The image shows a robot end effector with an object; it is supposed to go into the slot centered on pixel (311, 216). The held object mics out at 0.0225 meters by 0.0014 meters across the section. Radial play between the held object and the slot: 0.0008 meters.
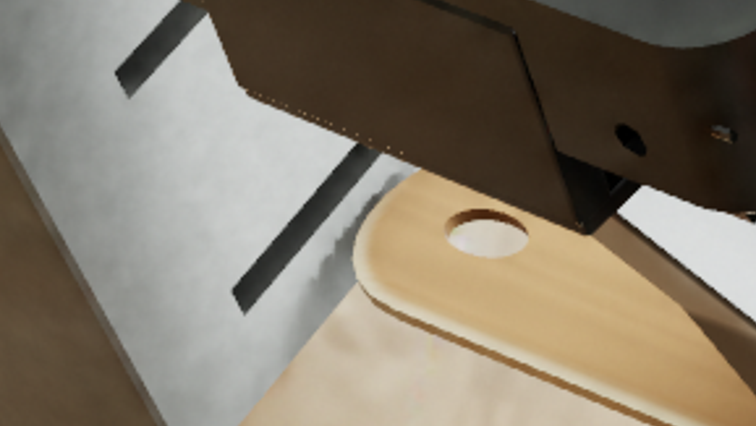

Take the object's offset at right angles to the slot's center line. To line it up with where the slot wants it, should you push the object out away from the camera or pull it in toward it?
Pull in
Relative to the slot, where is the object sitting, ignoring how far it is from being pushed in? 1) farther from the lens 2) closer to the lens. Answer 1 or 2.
1
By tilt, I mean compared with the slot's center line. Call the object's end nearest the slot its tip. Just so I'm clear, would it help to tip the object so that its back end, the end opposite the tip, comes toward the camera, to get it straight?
No
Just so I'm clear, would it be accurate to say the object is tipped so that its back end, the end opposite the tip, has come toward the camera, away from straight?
Yes
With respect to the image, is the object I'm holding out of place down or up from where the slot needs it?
up
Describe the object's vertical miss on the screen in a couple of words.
Too far up
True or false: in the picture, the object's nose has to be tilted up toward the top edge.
False
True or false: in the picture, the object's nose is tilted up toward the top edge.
True
